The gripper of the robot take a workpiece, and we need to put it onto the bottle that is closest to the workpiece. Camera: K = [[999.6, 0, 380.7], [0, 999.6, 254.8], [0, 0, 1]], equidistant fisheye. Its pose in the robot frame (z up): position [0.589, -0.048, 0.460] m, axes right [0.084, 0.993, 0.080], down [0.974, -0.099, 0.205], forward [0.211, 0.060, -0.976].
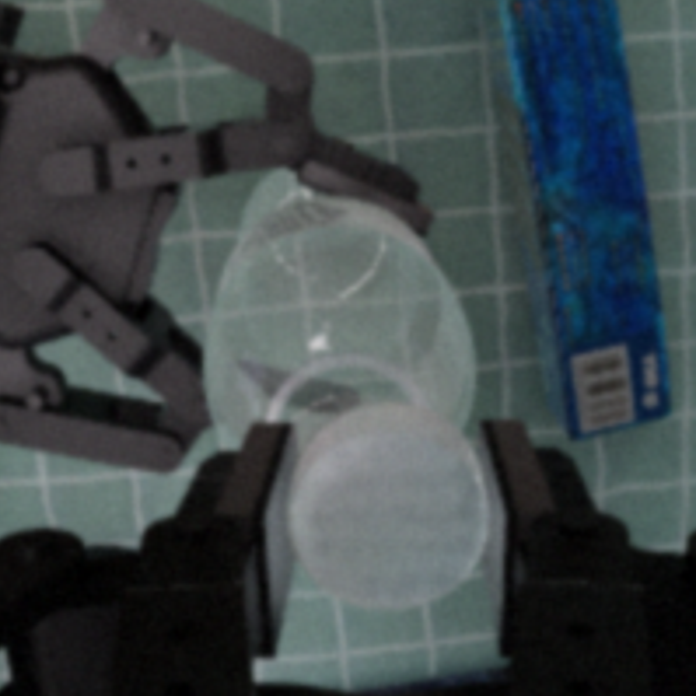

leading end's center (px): (387, 489)
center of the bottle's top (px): (353, 464)
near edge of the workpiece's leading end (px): (373, 400)
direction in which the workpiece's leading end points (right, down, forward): [0.00, -0.19, 0.98]
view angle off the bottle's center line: 24°
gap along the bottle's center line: 11.0 mm
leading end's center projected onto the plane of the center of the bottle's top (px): (381, 462)
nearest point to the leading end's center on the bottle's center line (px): (356, 492)
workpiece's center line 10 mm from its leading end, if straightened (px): (392, 517)
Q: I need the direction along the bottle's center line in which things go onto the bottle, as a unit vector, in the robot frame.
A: [0.00, 0.00, -1.00]
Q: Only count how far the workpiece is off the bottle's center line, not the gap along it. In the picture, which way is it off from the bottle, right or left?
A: right
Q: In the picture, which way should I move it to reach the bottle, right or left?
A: left
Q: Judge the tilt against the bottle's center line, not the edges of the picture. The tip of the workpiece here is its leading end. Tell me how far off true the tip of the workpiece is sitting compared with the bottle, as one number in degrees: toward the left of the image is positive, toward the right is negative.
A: -5°
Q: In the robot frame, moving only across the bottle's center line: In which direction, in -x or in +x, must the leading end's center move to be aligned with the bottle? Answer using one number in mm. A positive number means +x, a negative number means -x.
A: -0.1
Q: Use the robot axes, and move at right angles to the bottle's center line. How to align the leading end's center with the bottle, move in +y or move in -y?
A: -y
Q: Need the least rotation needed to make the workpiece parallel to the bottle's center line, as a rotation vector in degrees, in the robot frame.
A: [-5, 1, 0]
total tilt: 5°
